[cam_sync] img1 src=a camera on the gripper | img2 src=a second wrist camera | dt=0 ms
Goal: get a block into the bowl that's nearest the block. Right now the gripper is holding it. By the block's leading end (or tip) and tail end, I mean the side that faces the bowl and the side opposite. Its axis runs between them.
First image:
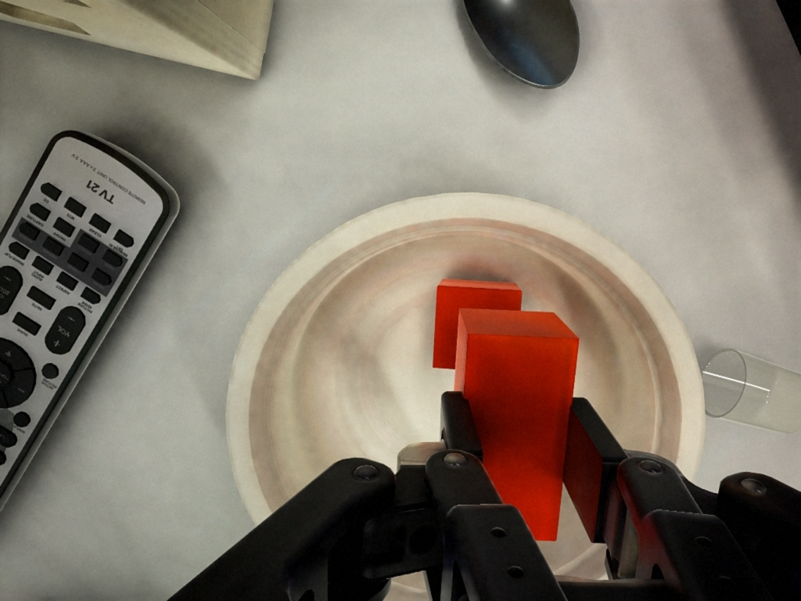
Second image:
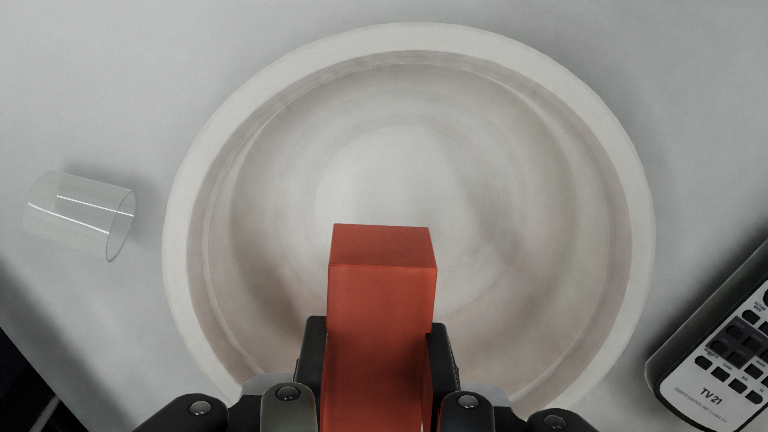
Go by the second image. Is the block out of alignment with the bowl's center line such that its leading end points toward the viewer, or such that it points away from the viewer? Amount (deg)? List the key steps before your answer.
Leading end at [375, 310]
20 mm back along its center line: [376, 345]
If it were straight, that would be at [377, 345]
The difference has a component of 0.9 px toward the viewer
At about 2.9 px/mm, that's 0.9 / 2.9 = 0.3 mm
Its tail end leans asin(0.3 / 20) = 1° that way, so its leading end points away from the viewer
Final answer: 1° away
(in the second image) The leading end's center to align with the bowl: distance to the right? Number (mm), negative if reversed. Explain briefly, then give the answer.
Leading end at [375, 310], bowl at [411, 275]
Gap along the axis ≈ 1.0 mm
Pushed straight in, it lands at [375, 309]
Its miss has a component of 39.9 px to the left
Scale that way ≈ 3.14 px/mm
Offset = 39.9 / 3.14 = 12.7 mm
Final answer: +12.7
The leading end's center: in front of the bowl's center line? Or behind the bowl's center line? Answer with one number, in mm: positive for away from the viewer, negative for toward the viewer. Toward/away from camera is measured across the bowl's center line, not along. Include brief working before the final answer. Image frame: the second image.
The second image: leading end at [375, 310], bowl at [411, 275]
The first image: leading end at [498, 401], bowl at [462, 435]
Let g be the gap along the axis, d the offset away from the second image's camera, and s the offset to the right in the second image
s ≈ -12.7 mm
In the second image it looks 9.2 mm out along the axis: 0.47 g + 0.88 d + 0.06 s = 9.2
In the first image it looks -8.7 mm out along the axis: 0.42 g - 0.91 d - 0.05 s = -8.7
Solving: g = 1.1 mm, d = 10.8 mm
Final answer: +10.8
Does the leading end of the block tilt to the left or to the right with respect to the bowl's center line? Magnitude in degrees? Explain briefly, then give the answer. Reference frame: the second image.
Leading end at [375, 310]
20 mm back along its center line: [376, 345]
If it were straight, that would be at [377, 345]
The difference has a component of 1.1 px to the left
At about 3.41 px/mm, that's 1.1 / 3.41 = 0.3 mm
Its tail end leans asin(0.3 / 20) = 1° that way, so its leading end points to the right
Final answer: 1° right
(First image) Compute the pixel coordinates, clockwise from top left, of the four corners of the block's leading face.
[459, 307], [554, 312], [535, 489], [447, 485]
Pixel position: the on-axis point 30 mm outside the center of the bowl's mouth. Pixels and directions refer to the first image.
[469, 481]
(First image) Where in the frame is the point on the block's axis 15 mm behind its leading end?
[506, 421]
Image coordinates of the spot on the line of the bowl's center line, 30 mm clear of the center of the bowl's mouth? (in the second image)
[420, 326]
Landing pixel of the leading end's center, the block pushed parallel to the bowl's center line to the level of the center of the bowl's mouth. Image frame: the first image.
[498, 400]
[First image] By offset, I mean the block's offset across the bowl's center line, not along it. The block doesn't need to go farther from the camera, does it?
Yes, it does.
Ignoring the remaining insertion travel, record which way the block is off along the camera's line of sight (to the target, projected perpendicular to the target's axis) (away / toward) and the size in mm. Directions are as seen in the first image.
Toward, 8.9 mm
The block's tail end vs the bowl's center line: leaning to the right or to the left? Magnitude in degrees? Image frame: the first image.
1° right
